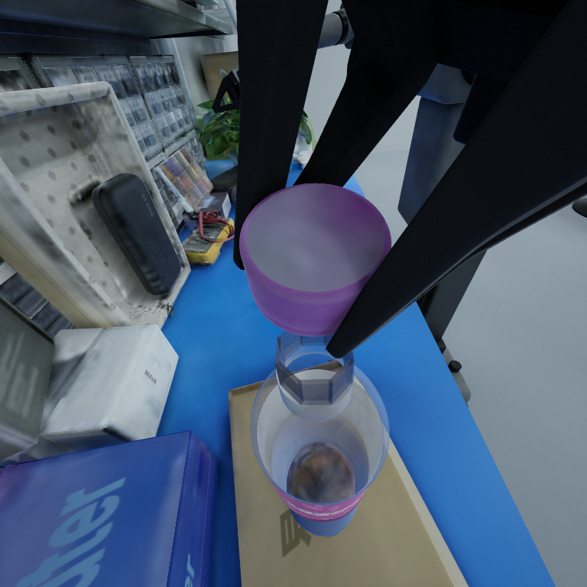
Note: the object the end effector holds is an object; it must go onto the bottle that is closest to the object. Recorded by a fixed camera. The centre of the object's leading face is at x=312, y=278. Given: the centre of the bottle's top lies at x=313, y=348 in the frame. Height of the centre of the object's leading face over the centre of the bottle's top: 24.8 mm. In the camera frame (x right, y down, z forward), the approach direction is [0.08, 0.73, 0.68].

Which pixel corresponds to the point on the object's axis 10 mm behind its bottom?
x=313, y=254

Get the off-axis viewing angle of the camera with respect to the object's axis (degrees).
32

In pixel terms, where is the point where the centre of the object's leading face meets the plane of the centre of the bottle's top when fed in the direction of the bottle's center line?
x=314, y=339

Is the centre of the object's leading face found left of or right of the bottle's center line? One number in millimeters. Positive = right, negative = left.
0.4

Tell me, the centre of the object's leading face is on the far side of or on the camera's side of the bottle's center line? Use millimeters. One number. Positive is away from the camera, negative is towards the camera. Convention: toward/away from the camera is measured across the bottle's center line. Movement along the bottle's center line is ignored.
3.3

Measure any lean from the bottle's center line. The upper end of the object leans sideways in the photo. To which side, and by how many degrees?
Right, 3°

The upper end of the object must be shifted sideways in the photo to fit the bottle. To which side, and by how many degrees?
Left, 3°

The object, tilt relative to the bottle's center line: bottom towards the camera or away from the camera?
away

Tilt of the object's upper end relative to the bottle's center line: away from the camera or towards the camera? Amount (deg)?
19° towards
